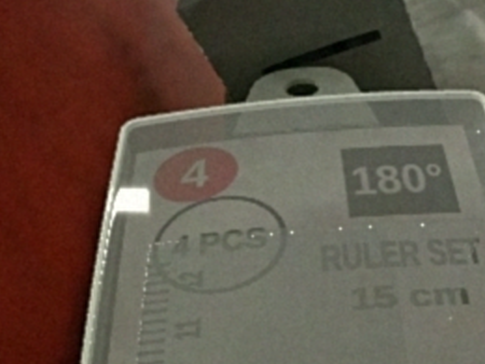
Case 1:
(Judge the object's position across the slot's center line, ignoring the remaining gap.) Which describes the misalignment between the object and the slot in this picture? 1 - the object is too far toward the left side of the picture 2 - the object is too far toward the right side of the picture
1
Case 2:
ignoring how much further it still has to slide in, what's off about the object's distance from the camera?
it's too far
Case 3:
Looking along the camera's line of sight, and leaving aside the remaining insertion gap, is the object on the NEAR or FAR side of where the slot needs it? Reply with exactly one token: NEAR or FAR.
FAR
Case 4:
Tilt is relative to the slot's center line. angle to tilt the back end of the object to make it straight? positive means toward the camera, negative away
+2°
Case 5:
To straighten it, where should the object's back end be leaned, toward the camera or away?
It should be leaned toward the camera.
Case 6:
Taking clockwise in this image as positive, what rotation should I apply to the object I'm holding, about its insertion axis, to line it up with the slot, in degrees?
-18°
